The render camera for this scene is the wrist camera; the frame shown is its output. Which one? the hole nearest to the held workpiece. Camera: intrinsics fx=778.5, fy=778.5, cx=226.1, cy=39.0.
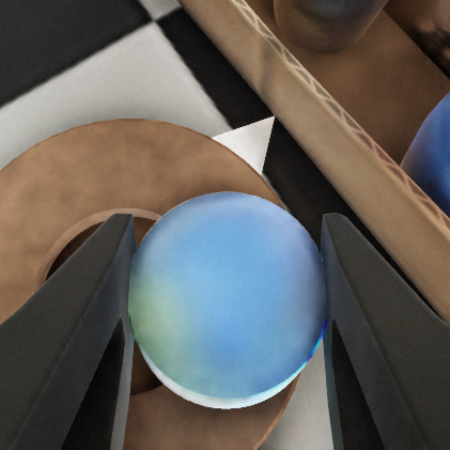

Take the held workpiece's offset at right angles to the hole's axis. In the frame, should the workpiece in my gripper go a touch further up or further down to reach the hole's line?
up
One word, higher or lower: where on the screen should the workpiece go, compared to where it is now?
higher
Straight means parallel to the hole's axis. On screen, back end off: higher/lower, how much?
Higher, 6°
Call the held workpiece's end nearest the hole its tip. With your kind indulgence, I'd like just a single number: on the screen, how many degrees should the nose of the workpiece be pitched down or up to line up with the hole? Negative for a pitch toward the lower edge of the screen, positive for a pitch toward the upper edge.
+6°
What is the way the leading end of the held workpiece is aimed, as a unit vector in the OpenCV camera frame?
[-0.03, 0.50, 0.87]
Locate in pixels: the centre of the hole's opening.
x=122, y=298
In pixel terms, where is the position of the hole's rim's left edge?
x=31, y=297
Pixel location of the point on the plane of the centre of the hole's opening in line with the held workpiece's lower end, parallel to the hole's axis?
x=225, y=310
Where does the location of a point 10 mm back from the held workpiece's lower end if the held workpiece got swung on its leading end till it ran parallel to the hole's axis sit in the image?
x=227, y=299
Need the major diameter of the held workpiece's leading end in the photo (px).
195 px
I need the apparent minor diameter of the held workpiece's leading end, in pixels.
186 px
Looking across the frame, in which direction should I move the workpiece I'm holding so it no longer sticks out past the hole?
To the left.
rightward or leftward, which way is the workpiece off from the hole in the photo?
rightward
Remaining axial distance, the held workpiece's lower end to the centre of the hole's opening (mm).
Unclear from nearly end-on: probably 0 to 12 mm. A look from the side would settle it.
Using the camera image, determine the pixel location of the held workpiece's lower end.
x=226, y=305
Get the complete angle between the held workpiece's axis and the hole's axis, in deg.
6°
